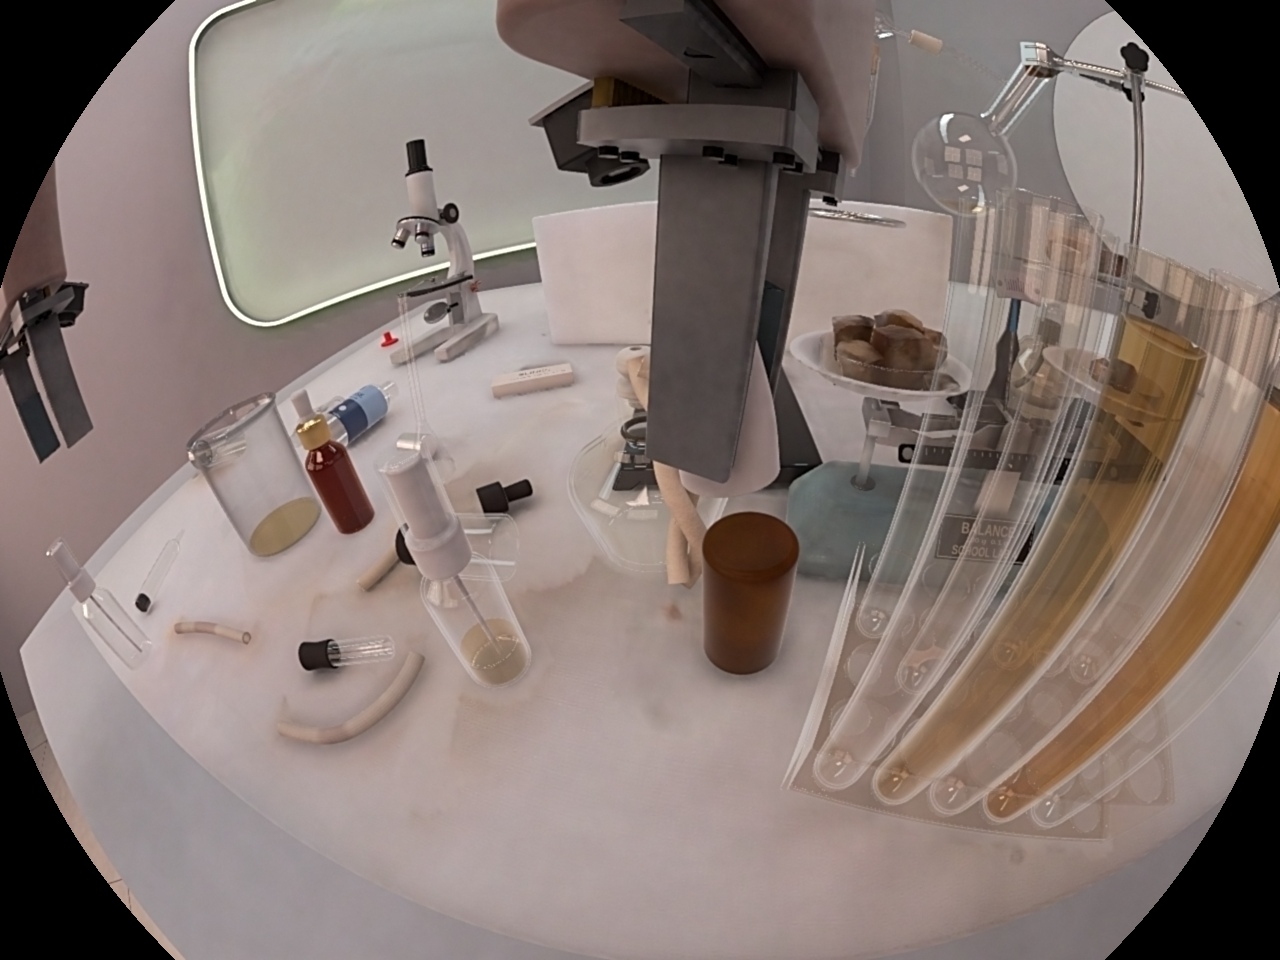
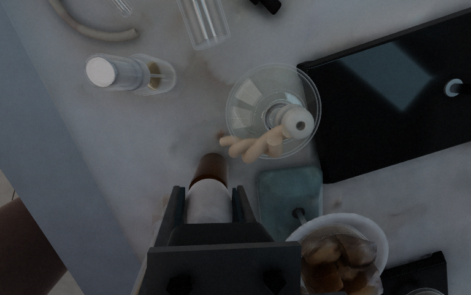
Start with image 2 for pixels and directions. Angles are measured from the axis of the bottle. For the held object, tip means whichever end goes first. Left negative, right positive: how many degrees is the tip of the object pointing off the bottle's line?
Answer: -3°
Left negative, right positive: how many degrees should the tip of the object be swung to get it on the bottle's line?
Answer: 3°
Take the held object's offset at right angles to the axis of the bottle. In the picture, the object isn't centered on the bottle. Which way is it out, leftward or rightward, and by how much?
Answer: Rightward, 0.8 mm
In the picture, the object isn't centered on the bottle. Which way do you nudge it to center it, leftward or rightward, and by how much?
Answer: Leftward, 0.8 mm
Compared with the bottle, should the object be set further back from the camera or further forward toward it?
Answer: Further back
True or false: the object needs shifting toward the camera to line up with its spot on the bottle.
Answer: False
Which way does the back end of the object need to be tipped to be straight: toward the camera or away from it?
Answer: The back end needs to be tipped away from the camera.
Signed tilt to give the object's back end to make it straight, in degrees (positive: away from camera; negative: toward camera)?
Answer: +10°
